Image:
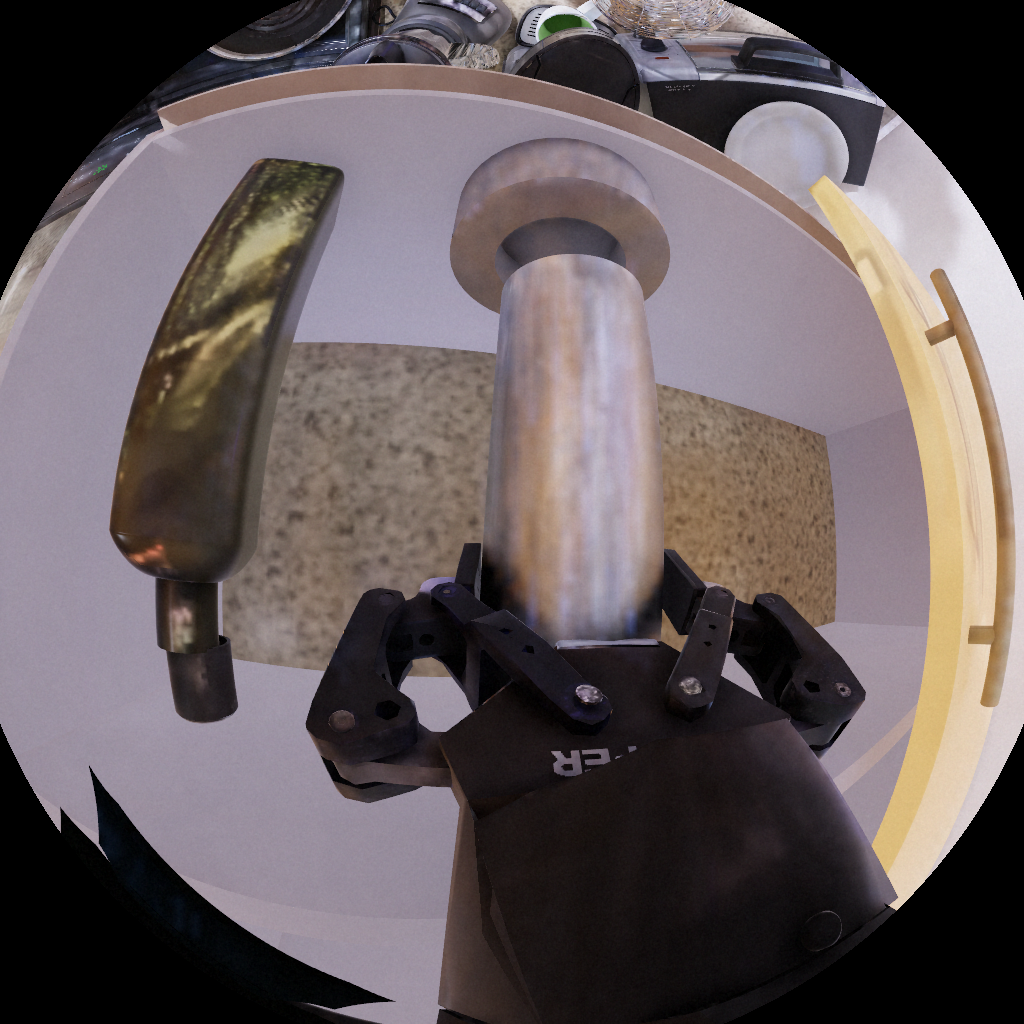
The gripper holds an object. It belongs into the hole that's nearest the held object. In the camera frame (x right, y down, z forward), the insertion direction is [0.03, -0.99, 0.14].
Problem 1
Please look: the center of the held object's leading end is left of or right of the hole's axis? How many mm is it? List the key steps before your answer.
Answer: Leading end at (572,298), hole at (560,265)
Gap along the axis ≈ 33.8 mm
Pushed straight in, it lands at (569,254)
Its miss has a component of 9.5 px right
Scale that way ≈ 1.8 px/mm
Offset = 9.5 / 1.8 = 5.3 mm
Answer: Right, 5.3 mm
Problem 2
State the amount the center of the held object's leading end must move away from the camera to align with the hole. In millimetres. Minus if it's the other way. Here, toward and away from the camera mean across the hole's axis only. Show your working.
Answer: Leading end at (572,298), hole at (560,265)
Gap along the axis ≈ 33.8 mm
Pushed straight in, it lands at (569,254)
Its miss has a component of 11.3 px toward the camera
Scale that way ≈ 1.21 px/mm
Offset = 11.3 / 1.21 = 9.3 mm
Answer: +9.3
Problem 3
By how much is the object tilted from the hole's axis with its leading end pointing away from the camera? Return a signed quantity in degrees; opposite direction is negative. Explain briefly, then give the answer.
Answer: If it were straight, the object would be seen about 50° from end-on
It's seen about 54° from end-on
Its back end leans 54 - 50 = 4° away from the camera, so its leading end points toward the camera
Answer: -4
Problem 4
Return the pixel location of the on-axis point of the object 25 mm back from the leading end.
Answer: (573,339)
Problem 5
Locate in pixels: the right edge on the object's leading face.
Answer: (642,300)
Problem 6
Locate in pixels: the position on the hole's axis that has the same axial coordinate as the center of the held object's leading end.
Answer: (562,309)
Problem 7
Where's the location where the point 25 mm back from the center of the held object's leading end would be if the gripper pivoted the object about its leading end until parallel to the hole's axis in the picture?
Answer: (574,338)
